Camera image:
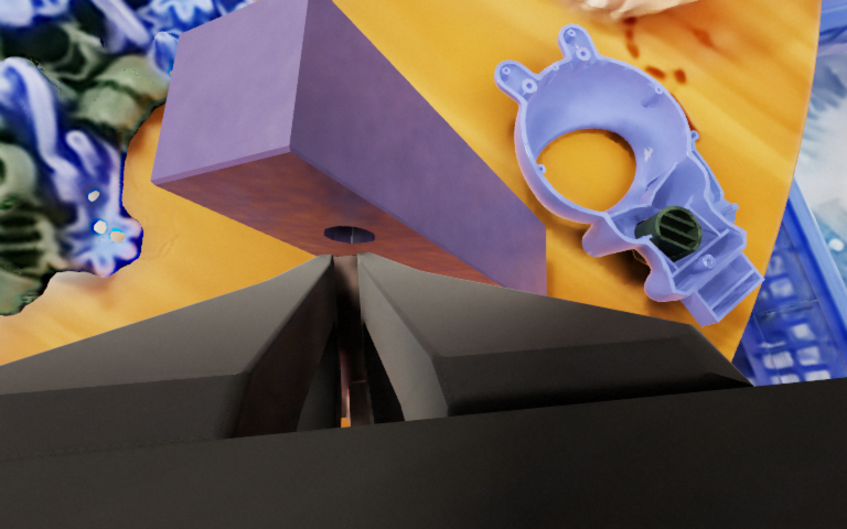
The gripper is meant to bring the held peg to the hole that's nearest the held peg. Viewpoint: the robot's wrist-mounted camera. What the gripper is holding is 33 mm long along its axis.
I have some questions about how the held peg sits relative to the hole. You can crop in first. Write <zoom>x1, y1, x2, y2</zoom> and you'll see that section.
<zoom>270, 200, 500, 430</zoom>
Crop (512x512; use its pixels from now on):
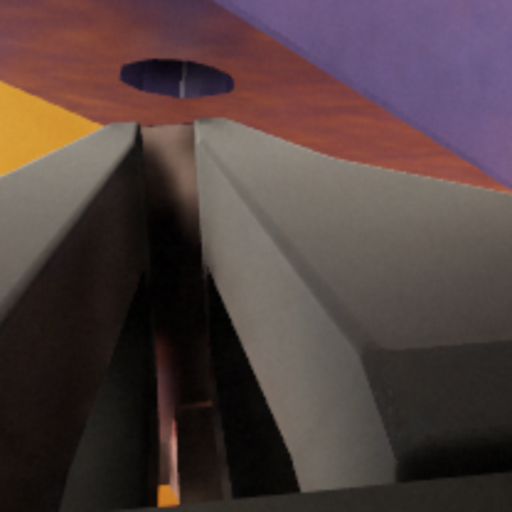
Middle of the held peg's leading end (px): (168, 125)
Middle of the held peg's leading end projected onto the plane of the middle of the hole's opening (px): (172, 78)

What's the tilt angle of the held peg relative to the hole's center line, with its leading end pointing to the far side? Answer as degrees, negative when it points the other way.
-18

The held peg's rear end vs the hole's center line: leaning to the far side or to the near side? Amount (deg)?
Far side, 18°
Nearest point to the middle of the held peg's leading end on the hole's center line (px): (172, 125)
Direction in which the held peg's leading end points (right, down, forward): [-0.06, -1.00, -0.04]

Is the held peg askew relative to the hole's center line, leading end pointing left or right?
Left

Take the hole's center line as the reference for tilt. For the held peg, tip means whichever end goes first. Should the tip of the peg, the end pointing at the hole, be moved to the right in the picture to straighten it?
Yes
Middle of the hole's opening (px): (176, 79)
